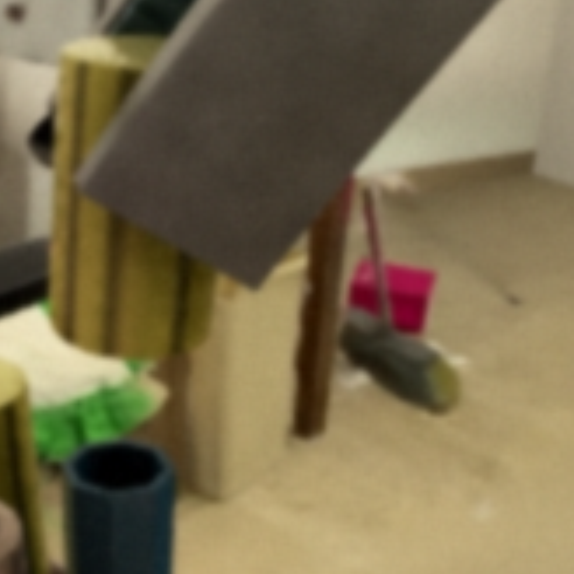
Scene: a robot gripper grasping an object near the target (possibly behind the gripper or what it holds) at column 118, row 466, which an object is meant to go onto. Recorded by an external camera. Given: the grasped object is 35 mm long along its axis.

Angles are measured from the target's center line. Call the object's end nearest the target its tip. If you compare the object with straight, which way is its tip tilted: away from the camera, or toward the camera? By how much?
Away from the camera, 4 degrees
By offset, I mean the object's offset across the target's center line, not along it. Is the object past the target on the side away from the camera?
No
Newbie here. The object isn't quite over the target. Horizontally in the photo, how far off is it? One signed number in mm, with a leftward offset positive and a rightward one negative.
-1.6 mm
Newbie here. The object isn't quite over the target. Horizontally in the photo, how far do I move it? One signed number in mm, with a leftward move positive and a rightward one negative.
+1.6 mm
